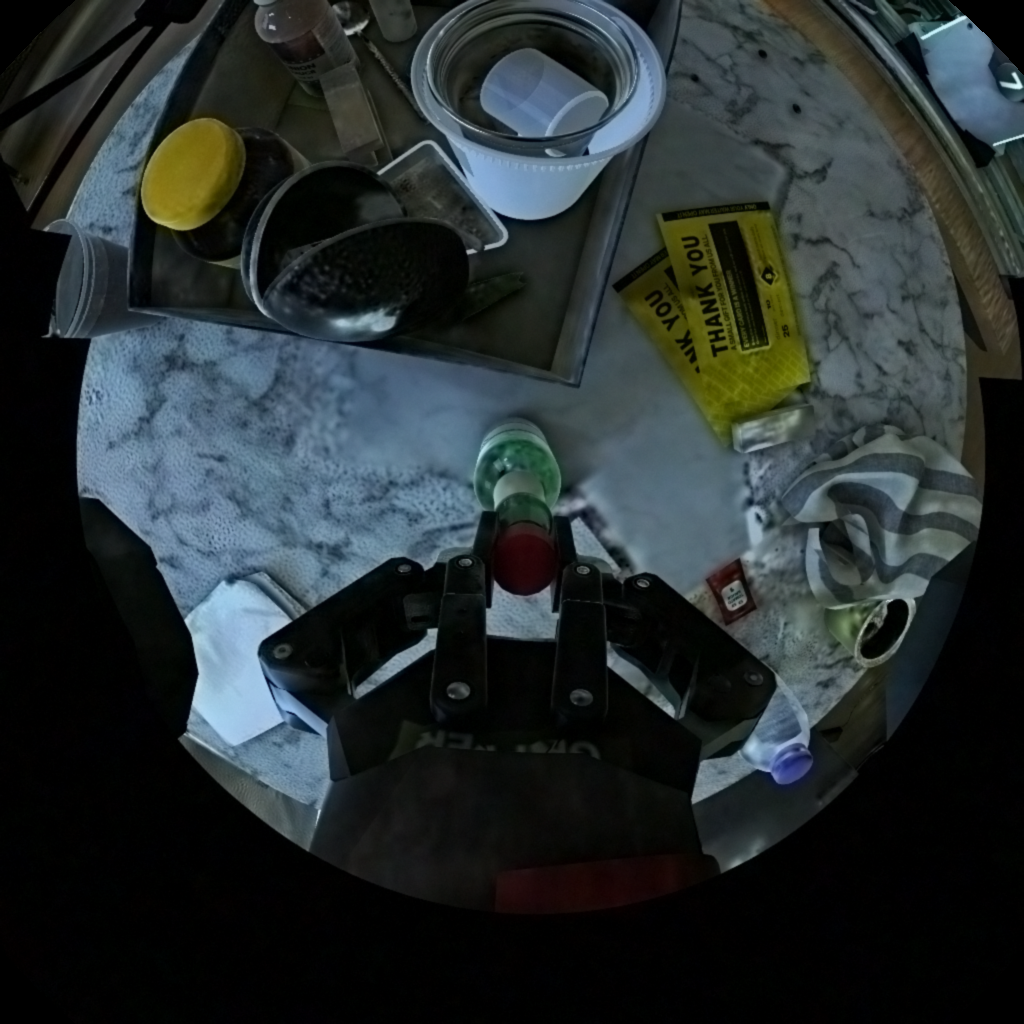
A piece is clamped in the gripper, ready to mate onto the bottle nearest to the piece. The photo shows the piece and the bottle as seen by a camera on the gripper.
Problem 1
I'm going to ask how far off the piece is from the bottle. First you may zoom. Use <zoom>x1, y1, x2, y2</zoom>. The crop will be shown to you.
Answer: <zoom>450, 500, 570, 620</zoom>
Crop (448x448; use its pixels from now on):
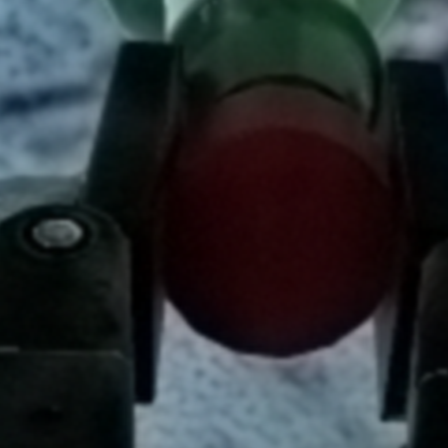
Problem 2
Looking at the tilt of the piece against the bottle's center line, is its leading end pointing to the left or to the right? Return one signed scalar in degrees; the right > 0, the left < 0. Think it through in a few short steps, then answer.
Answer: Leading end at (277, 192)
10 mm back along its center line: (276, 228)
If it were straight, that would be at (281, 235)
The difference has a component of 4.9 px to the left
At about 10.39 px/mm, that's 4.9 / 10.39 = 0.5 mm
Its tail end leans asin(0.5 / 10) = 3° that way, so its leading end points to the right
Final answer: 3
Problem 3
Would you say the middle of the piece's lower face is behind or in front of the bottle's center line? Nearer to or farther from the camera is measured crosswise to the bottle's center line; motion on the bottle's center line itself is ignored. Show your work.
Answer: Leading end at (277, 192), bottle at (279, 154)
Gap along the axis ≈ 1.6 mm
Pushed straight on, it lands at (276, 186)
Its miss has a component of 31.1 px away from the viewer
Scale that way ≈ 8.97 px/mm
Offset = 31.1 / 8.97 = 3.5 mm
Final answer: behind
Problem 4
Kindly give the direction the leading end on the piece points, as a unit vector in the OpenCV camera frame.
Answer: [0.04, -0.26, 0.96]
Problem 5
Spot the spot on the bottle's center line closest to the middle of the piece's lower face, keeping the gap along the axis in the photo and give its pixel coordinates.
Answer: (280, 160)
